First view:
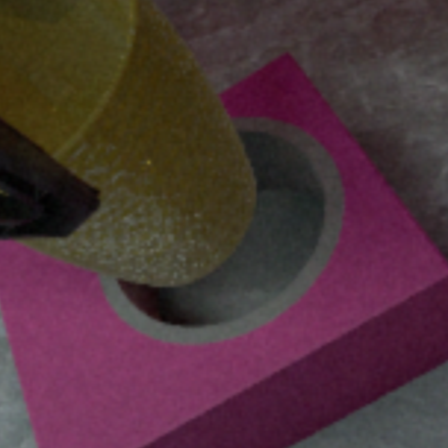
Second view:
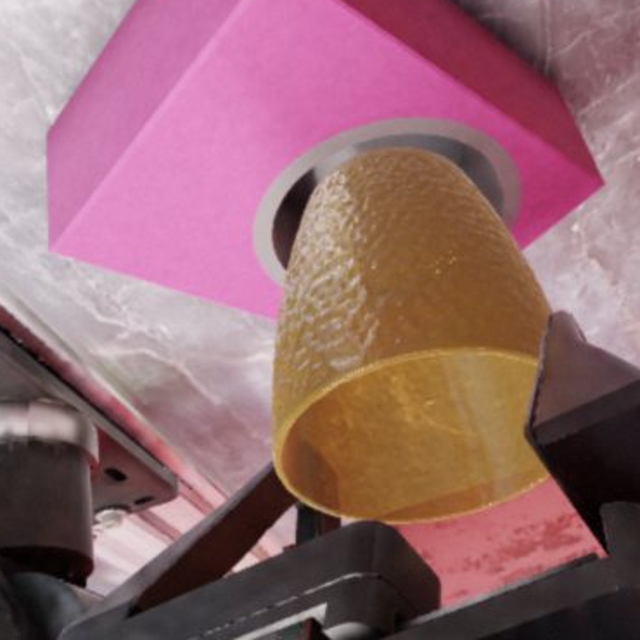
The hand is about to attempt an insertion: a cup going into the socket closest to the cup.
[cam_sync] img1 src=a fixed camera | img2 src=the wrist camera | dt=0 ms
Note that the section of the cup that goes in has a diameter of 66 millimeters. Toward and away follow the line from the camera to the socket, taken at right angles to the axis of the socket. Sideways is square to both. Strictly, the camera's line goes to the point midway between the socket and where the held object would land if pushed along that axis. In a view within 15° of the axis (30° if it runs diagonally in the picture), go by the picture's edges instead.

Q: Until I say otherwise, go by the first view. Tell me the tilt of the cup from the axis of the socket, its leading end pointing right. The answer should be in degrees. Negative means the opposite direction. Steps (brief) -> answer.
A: Leading end at (186, 214)
50 mm back along its center line: (88, 132)
If it were straight, that would be at (111, 117)
The difference has a component of 27.8 px left
At about 3.73 px/mm, that's 27.8 / 3.73 = 7.5 mm
Its rear end leans asin(7.5 / 50) = 9° that way, so its leading end points right
Final answer: +9
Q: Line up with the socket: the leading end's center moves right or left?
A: Right
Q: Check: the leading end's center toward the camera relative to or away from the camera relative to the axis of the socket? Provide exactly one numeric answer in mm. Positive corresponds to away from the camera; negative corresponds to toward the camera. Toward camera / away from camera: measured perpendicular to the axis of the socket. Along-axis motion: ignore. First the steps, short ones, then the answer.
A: The first view: leading end at (186, 214), socket at (213, 223)
The second view: leading end at (392, 216), socket at (391, 225)
Let g be the gap along the axis, d the offset away from the first view's camera, and s the offset to the right in the first view
s ≈ -5.0 mm
In the first view it looks 7.1 mm out along the axis: 0.63 g + 0.77 d + 0.01 s = 7.1
In the second view it looks -2.4 mm out along the axis: 0.76 g - 0.45 d + 0.47 s = -2.4
Solving: g = 3.7 mm, d = 6.3 mm
Final answer: +6.3
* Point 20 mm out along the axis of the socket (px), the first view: (187, 188)
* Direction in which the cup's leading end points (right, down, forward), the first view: [0.56, 0.43, 0.71]
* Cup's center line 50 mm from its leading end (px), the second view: (416, 349)
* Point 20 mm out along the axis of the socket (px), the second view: (407, 277)
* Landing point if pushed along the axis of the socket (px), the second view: (389, 207)
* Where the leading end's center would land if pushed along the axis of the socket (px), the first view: (190, 220)
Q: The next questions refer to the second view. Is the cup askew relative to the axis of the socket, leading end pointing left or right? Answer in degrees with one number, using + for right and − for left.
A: +5
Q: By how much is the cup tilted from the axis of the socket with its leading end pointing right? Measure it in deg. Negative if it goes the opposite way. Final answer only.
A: +5
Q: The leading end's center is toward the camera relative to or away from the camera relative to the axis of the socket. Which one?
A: Toward
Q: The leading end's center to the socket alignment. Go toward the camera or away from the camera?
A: Away
